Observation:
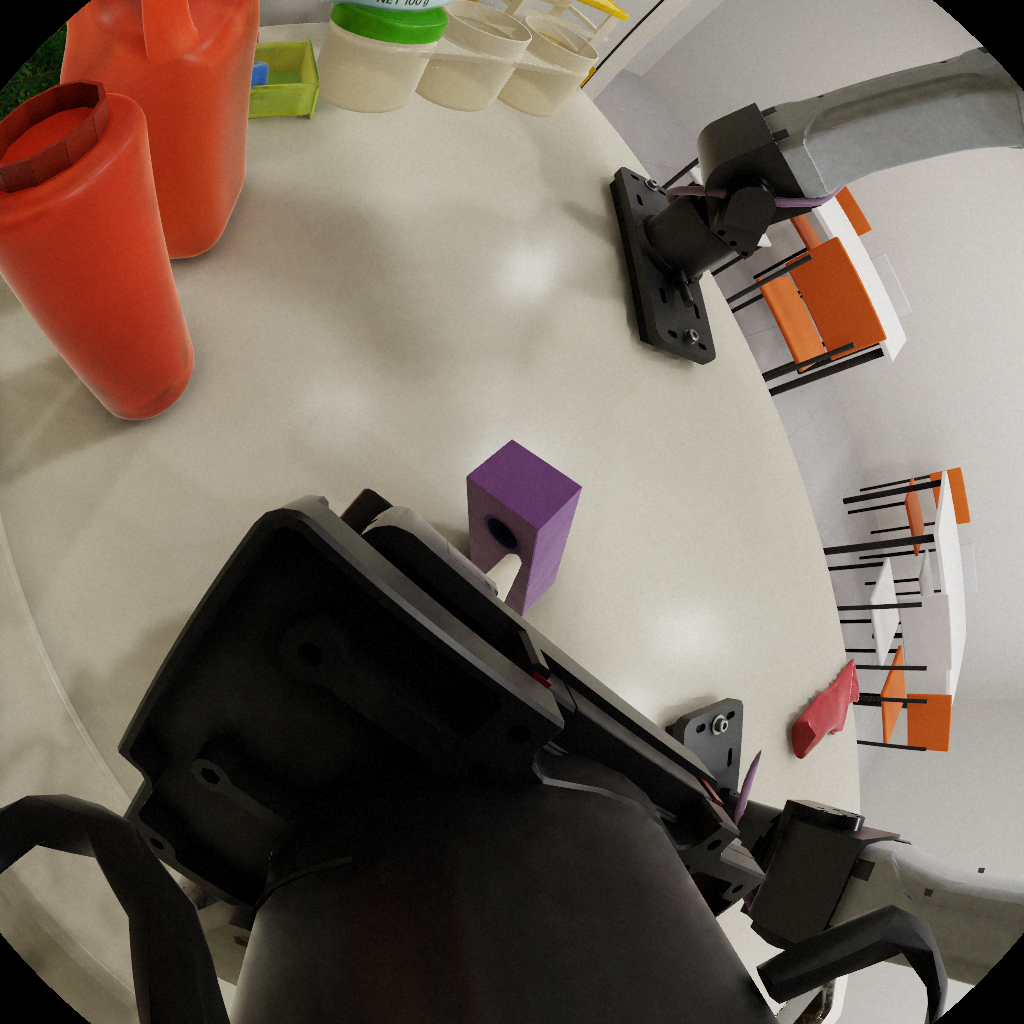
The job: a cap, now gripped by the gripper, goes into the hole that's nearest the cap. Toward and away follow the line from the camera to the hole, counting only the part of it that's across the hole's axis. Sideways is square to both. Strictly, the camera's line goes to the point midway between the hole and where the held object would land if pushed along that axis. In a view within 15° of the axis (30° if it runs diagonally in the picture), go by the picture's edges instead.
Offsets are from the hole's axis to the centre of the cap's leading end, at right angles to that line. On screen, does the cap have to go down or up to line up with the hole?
Up
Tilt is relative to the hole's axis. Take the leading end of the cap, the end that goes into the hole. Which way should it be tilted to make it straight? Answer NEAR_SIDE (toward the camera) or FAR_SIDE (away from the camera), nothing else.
NEAR_SIDE
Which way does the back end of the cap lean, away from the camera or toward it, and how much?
Toward the camera, 17 degrees.
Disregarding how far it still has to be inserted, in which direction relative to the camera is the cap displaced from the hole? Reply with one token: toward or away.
toward
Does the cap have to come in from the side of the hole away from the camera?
No
